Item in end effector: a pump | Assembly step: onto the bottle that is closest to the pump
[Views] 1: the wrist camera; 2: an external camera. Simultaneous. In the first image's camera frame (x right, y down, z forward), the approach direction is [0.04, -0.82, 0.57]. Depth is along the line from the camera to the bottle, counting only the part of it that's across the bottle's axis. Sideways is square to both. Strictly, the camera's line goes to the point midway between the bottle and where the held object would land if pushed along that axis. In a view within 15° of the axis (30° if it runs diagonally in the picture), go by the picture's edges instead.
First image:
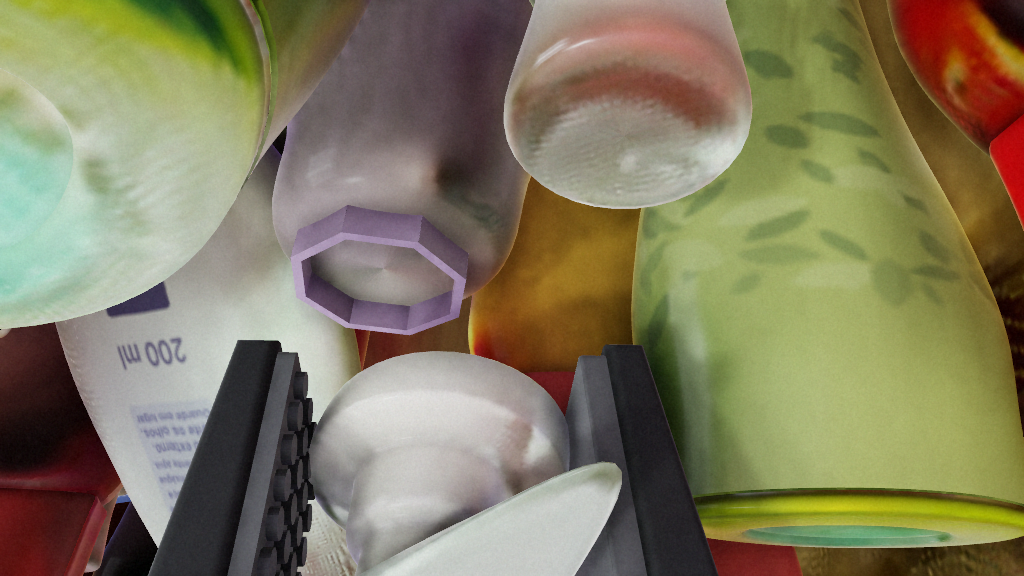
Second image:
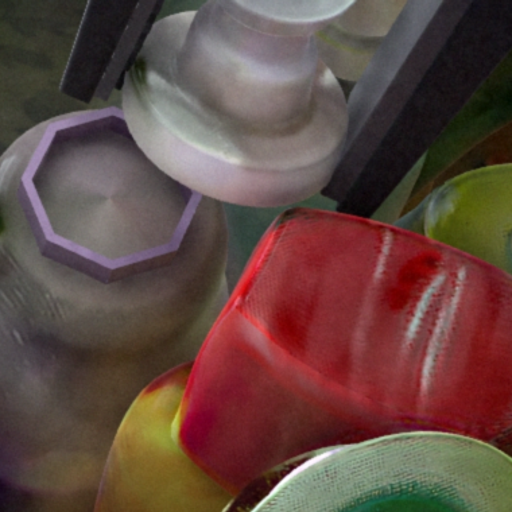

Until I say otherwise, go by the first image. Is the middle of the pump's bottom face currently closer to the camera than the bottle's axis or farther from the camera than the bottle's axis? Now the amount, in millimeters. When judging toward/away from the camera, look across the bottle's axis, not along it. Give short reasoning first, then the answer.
The first image: leading end at (447, 439), bottle at (378, 288)
The second image: leading end at (229, 128), bottle at (112, 185)
Let g be the gap along the axis, d the offset away from the first image's camera, and s the offset to the right in the first image
s ≈ 12.0 mm
In the first image it looks 17.4 mm out along the axis: 0.83 g + 0.55 d - 0.04 s = 17.4
In the second image it looks 12.8 mm out along the axis: 0.49 g - 0.87 d - 0.09 s = 12.8
Solving: g = 23.4 mm, d = -2.8 mm
Answer: 2.8 mm closer
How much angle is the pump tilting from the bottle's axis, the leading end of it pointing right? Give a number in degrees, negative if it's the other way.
2
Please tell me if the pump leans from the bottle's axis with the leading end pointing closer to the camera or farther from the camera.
Farther
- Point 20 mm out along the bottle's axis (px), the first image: (356, 414)
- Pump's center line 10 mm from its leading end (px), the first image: (440, 504)
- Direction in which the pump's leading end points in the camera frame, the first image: [0.01, -0.58, 0.82]
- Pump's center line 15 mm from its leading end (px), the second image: (263, 46)
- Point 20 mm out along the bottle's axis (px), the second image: (136, 119)
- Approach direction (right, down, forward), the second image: [-0.14, 0.41, 0.90]
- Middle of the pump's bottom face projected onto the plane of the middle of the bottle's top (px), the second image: (195, 205)
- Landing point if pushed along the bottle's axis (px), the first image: (462, 288)
